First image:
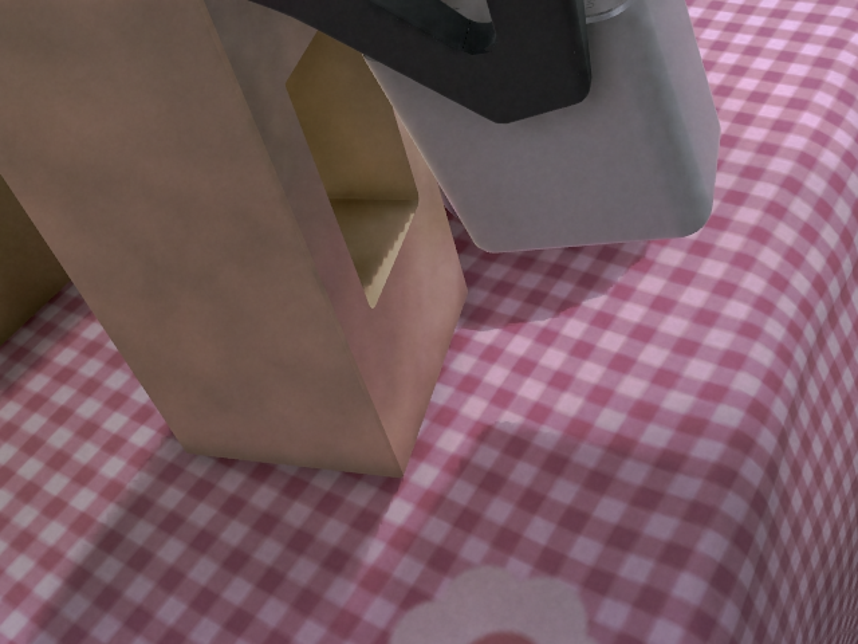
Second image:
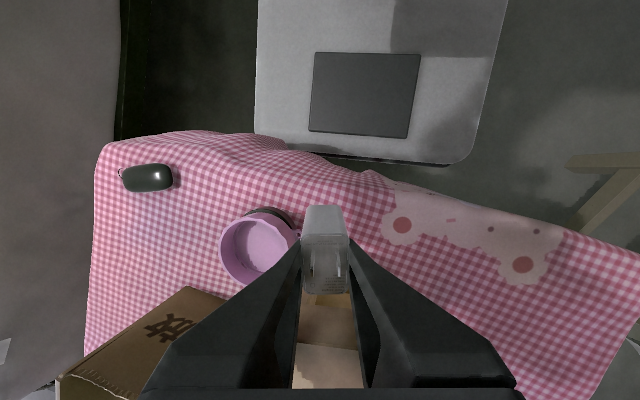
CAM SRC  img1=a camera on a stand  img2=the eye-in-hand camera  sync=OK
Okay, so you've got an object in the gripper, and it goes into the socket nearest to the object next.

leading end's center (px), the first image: [436, 111]
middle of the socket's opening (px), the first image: [362, 151]
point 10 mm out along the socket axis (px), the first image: [419, 151]
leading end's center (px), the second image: [325, 269]
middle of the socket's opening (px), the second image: [333, 283]
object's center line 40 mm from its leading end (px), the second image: [324, 216]
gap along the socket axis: 12.1 mm
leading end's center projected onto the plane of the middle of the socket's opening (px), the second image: [325, 285]
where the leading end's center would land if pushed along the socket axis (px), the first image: [366, 112]
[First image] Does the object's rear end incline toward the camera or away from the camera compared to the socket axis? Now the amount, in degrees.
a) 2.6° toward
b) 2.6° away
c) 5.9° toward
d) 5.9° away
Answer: c
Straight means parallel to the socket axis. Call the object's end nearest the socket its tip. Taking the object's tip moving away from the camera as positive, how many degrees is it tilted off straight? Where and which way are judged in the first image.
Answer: 5.9°
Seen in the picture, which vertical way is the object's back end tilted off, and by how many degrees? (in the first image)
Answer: Up, 7.0°
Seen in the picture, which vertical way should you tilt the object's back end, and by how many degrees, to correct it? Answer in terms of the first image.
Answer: Down, 7.0°
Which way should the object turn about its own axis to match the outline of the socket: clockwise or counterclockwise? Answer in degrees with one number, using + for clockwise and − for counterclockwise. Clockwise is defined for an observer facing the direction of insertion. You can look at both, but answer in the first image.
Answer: 8.1
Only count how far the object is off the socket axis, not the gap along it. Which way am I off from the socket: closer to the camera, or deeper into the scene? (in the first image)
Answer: Deeper into the scene.
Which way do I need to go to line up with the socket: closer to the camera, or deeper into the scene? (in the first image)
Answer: Closer to the camera.
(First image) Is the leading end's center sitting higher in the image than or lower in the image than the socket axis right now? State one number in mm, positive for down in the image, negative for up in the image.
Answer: -6.2
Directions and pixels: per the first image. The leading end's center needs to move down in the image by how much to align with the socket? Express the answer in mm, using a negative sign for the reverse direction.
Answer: 6.2
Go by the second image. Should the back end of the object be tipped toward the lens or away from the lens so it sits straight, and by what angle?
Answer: Away from the lens, 9.1°
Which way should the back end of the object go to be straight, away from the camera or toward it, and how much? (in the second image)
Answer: Away from the camera, 9.1 degrees.
